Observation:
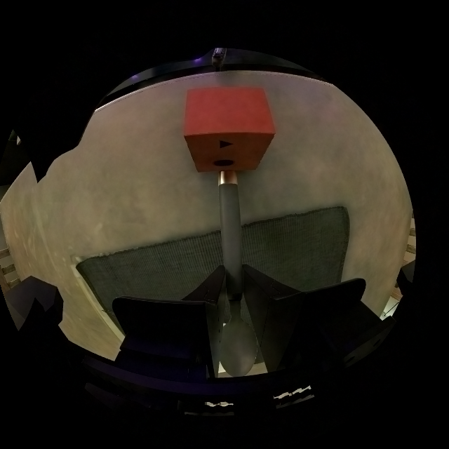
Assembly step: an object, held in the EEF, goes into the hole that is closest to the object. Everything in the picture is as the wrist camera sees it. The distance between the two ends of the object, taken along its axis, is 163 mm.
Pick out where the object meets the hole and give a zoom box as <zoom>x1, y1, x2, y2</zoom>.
<zoom>170, 140, 290, 260</zoom>
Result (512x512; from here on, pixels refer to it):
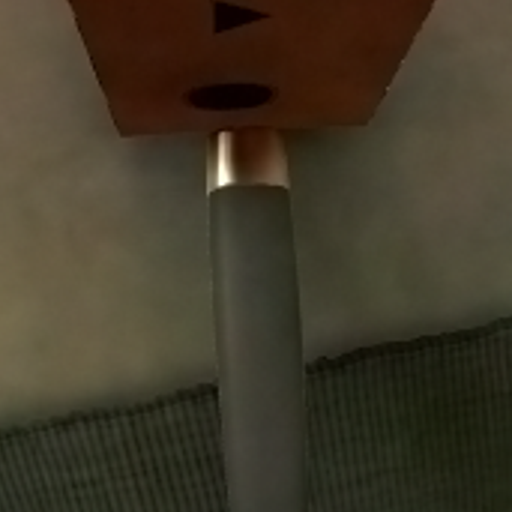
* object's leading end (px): (244, 136)
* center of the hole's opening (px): (230, 97)
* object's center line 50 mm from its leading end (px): (262, 405)
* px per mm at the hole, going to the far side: 2.1
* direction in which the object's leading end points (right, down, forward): [-0.05, -0.98, 0.20]
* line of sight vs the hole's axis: 65°
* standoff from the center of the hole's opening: 10.1 mm
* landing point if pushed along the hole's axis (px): (241, 87)
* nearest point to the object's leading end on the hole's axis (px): (233, 144)
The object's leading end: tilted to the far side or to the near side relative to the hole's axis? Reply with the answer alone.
far side
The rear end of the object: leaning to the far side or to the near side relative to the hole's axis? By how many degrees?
near side, 9°
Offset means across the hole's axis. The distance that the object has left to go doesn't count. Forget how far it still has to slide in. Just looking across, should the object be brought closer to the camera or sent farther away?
farther away
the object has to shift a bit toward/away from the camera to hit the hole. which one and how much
away, 4.1 mm
